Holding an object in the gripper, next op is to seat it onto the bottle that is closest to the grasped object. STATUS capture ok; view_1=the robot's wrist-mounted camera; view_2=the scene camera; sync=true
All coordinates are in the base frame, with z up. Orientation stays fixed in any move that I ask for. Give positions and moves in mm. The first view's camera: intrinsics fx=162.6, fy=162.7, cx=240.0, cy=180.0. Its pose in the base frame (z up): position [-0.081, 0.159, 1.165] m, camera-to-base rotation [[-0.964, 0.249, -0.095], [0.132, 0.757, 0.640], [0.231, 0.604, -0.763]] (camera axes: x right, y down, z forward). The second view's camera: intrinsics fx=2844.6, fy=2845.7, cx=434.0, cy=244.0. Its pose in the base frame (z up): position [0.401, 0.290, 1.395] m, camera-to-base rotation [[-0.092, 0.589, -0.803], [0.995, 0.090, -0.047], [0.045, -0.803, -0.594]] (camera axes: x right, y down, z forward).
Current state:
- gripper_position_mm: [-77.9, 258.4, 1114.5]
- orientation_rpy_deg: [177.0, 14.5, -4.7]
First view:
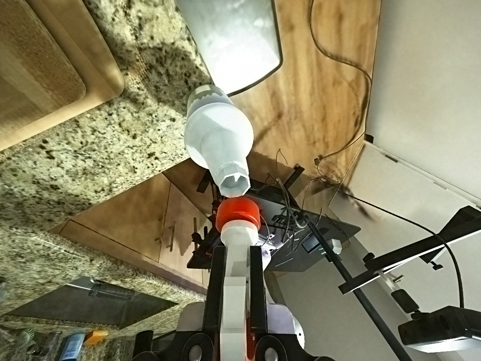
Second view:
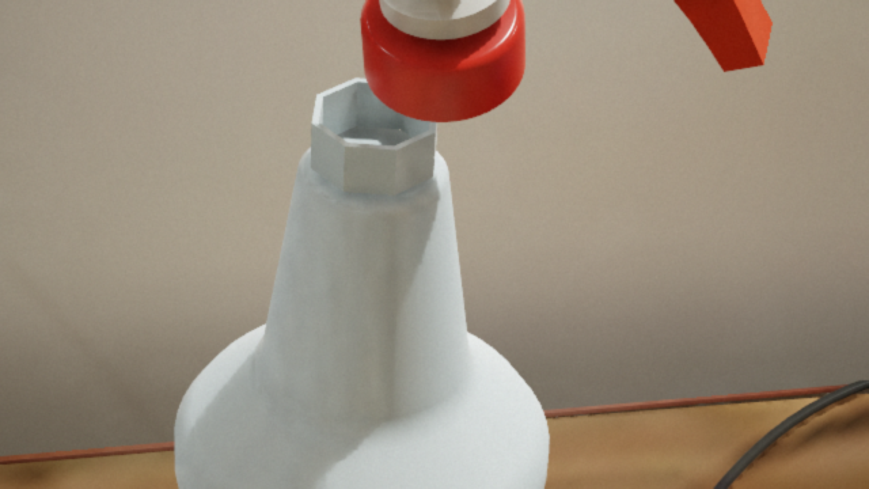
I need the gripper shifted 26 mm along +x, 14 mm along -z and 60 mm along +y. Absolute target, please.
[-51.9, 318.4, 1100.5]
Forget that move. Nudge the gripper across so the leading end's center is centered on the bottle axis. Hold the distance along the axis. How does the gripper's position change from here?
[-2.5, -13.9, 0.0]
